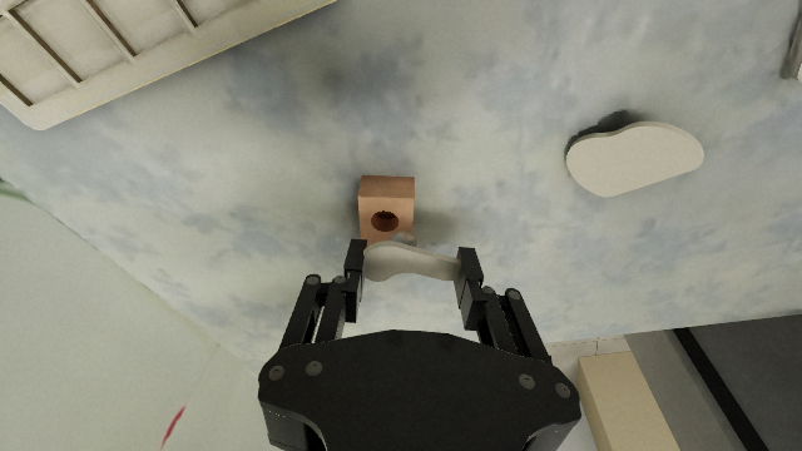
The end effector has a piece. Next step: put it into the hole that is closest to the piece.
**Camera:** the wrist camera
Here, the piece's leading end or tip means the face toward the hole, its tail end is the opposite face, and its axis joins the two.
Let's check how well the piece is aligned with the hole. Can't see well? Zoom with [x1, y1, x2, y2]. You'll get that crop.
[330, 170, 460, 300]
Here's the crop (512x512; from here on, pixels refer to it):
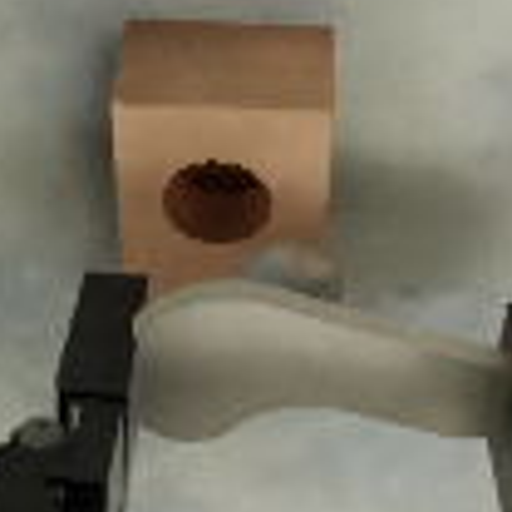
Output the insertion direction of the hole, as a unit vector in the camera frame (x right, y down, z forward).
[0.03, -0.68, 0.73]
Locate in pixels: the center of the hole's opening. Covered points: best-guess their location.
(217, 203)
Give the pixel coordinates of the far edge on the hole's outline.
(216, 244)
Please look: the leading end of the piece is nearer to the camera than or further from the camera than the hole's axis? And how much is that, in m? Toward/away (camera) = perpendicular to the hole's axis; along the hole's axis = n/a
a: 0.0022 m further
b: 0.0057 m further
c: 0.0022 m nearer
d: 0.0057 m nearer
c
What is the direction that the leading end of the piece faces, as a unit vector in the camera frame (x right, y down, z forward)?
[0.01, -0.69, 0.72]
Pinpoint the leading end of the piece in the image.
(292, 265)
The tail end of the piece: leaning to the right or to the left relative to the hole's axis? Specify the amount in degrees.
Right, 1 degree
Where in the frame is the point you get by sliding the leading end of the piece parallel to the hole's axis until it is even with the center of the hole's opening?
(294, 195)
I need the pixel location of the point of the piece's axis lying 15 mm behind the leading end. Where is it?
(292, 364)
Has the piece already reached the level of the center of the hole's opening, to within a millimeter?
No
